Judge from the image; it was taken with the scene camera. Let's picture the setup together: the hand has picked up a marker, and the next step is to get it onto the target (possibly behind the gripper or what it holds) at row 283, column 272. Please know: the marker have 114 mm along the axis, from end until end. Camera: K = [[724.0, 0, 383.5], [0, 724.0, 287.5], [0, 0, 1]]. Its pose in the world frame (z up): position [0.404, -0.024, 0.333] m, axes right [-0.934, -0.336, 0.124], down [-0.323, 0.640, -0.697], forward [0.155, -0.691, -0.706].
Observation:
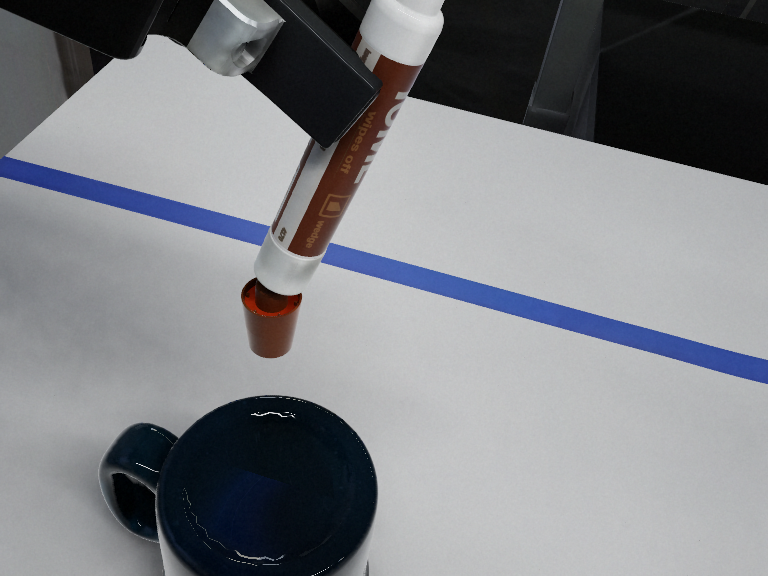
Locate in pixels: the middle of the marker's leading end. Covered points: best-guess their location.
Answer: (281, 274)

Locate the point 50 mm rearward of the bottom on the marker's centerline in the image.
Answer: (342, 147)

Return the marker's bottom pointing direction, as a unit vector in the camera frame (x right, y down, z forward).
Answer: [-0.41, 0.66, 0.63]

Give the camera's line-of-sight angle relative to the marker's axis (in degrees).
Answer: 48°

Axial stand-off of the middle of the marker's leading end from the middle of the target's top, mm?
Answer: 3.2 mm

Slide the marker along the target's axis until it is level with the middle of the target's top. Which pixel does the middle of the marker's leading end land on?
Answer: (281, 281)

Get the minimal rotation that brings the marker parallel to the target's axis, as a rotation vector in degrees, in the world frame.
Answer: [-7, 16, 0]

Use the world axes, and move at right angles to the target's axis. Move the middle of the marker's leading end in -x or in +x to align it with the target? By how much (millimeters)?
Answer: +x, 2.1 mm

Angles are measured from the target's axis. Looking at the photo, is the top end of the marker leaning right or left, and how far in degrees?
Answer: Right, 17°

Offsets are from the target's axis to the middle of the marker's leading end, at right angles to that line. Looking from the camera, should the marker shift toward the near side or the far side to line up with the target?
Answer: Near side

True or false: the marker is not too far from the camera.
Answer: False

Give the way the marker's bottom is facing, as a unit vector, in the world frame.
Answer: [0.27, 0.12, -0.95]
